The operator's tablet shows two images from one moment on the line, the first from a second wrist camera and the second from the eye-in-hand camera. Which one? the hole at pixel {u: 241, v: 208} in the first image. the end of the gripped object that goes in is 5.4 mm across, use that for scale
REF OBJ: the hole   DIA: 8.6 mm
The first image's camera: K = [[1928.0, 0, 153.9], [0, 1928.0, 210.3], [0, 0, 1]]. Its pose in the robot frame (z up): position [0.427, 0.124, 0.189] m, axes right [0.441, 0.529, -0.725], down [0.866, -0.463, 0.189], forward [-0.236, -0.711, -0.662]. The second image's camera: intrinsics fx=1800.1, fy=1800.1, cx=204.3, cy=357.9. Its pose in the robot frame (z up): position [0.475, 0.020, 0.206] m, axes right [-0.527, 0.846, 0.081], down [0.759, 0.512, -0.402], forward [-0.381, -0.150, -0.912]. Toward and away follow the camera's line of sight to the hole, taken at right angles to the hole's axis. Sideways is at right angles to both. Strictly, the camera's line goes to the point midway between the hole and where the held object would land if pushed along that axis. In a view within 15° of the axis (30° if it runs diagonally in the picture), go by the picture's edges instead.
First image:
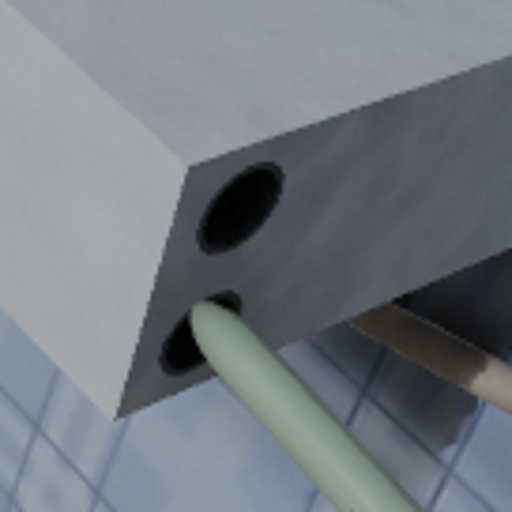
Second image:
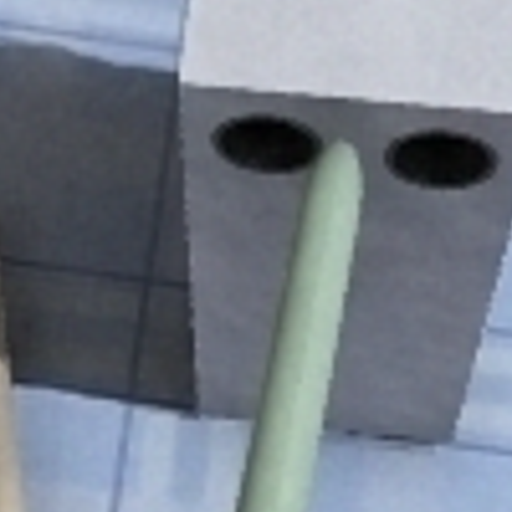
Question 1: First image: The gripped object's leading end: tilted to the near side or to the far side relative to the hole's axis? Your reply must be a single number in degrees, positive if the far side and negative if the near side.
-3
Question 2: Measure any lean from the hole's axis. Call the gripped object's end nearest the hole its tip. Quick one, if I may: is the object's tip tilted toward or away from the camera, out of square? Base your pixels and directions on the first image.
Toward
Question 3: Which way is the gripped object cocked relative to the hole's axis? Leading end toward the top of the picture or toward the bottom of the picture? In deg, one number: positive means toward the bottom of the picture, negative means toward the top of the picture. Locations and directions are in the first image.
-4
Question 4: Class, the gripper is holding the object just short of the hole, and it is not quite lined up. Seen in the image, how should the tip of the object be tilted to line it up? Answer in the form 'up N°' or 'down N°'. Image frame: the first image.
down 4°
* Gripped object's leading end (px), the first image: [195, 305]
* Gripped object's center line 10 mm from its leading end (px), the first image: [263, 381]
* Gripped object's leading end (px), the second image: [341, 141]
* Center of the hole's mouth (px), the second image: [441, 160]
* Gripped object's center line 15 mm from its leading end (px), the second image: [312, 292]
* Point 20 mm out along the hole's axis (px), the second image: [426, 364]
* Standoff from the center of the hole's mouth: 1.5 mm
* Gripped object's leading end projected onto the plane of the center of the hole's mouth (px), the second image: [343, 127]
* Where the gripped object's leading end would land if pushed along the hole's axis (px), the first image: [184, 295]
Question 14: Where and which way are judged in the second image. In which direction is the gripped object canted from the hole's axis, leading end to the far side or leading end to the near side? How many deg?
1 degree to the far side
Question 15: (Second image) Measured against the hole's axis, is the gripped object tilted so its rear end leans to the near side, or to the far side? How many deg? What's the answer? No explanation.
1 degree to the near side
